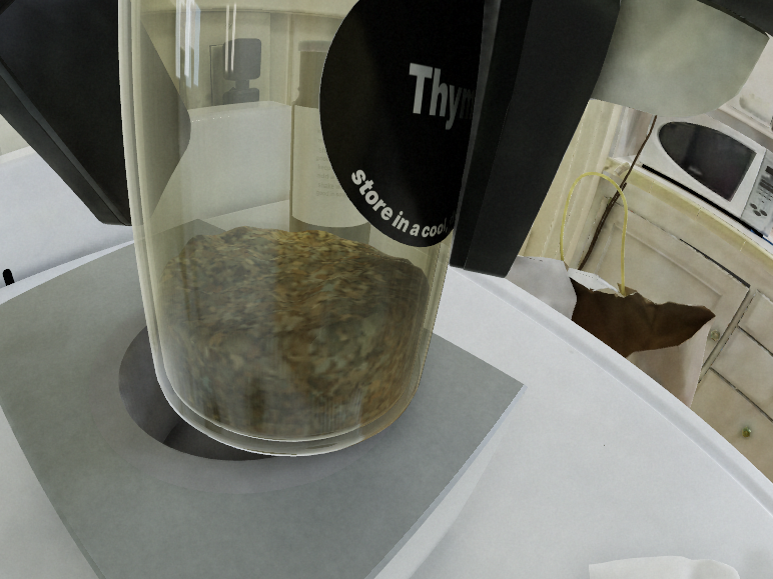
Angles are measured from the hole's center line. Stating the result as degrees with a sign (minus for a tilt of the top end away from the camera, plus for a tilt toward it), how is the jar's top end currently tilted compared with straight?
-4°

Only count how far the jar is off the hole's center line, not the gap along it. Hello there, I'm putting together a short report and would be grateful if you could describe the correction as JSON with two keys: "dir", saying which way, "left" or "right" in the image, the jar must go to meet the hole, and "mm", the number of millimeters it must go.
{"dir": "left", "mm": 7}

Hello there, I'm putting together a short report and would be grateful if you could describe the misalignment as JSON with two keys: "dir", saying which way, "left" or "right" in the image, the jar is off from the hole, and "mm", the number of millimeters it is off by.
{"dir": "right", "mm": 7}

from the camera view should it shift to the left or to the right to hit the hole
to the left

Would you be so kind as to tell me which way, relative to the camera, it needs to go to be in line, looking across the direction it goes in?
Away from the camera

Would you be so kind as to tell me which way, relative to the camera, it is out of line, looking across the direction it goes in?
Toward the camera
